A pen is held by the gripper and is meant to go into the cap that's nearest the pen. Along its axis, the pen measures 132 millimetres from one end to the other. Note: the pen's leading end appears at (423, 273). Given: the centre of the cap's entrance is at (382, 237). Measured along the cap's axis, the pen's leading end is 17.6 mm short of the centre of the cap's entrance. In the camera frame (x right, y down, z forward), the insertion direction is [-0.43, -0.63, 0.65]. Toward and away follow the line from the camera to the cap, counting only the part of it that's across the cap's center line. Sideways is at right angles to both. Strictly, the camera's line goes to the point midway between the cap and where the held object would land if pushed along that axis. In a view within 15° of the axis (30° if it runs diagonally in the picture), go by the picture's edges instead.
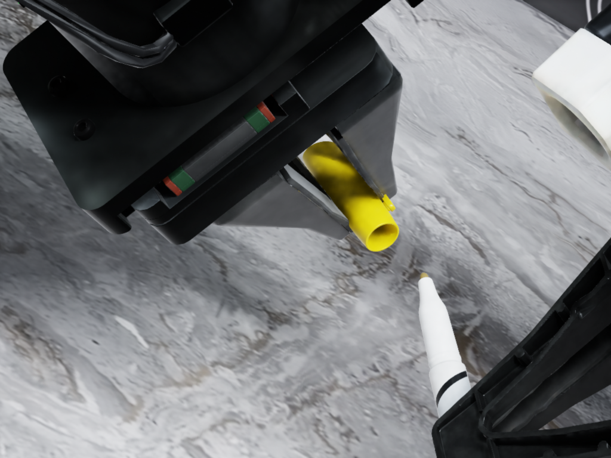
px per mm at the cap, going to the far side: 2.2
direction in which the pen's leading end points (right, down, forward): [-0.15, -0.79, 0.59]
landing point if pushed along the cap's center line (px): (393, 233)

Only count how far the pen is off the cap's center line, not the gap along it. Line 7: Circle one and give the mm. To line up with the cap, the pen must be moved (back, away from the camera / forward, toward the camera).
Forward, toward the camera, 2 mm

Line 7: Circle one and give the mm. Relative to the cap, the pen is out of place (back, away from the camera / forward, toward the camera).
Back, away from the camera, 2 mm
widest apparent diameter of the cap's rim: 33 px
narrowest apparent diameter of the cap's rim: 21 px
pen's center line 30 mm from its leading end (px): (445, 363)
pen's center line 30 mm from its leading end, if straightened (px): (477, 345)

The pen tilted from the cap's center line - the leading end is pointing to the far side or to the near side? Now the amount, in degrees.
near side, 1 deg
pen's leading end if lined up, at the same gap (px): (411, 276)

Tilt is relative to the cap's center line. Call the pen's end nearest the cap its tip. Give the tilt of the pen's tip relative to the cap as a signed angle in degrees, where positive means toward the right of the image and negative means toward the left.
+19°

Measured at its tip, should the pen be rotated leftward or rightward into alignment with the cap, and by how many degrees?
Leftward, 19°
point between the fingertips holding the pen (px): (454, 455)
